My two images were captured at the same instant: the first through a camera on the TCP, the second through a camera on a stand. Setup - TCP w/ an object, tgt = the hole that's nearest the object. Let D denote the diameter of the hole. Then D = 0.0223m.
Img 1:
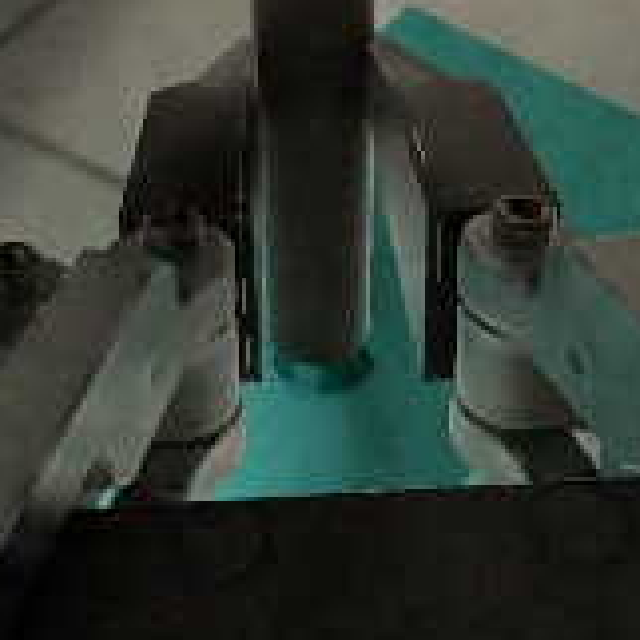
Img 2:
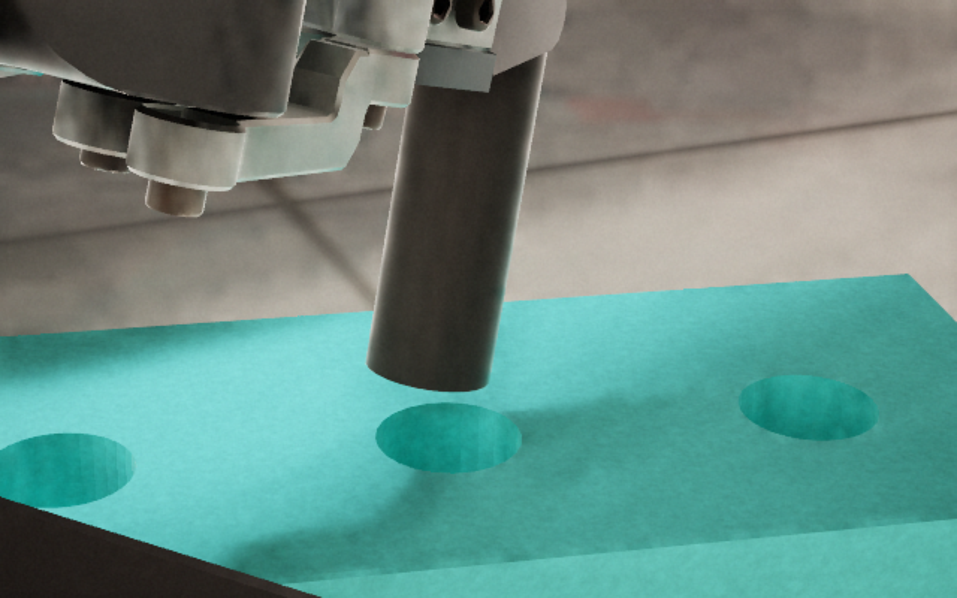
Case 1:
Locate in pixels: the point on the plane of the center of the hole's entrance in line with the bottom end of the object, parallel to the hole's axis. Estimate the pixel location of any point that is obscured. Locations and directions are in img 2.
[426, 445]

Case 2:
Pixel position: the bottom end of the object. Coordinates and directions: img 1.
[316, 325]

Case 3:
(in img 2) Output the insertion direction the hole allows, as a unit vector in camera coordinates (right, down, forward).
[-0.03, 0.91, 0.42]

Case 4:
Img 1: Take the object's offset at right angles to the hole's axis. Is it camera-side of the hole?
Yes.

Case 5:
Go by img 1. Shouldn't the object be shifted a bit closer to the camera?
No

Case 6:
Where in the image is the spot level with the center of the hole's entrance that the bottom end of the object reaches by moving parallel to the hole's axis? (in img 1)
[317, 360]

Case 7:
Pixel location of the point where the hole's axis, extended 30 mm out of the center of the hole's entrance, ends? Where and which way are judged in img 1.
[320, 248]

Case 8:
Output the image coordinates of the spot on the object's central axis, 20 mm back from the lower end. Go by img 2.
[449, 243]

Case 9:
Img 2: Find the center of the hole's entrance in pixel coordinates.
[448, 436]

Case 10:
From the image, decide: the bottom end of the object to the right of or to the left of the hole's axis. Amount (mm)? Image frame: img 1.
Left, 1.0 mm

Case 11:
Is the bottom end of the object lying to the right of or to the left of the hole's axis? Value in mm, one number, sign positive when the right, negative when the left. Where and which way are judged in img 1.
-1.0

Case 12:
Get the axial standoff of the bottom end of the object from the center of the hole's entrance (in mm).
12.5 mm

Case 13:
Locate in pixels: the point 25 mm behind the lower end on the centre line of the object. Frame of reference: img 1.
[315, 219]

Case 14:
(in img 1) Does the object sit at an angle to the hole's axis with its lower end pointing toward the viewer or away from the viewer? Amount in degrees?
Toward, 12.9 degrees

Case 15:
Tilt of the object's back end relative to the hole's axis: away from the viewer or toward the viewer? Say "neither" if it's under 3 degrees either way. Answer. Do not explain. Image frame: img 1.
Away

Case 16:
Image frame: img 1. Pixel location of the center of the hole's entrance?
[322, 339]

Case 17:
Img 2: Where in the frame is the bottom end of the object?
[427, 372]

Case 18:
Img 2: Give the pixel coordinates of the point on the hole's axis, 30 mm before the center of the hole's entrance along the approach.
[453, 257]

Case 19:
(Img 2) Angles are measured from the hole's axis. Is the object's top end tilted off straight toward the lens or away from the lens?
Away from the lens, 10.2 degrees.
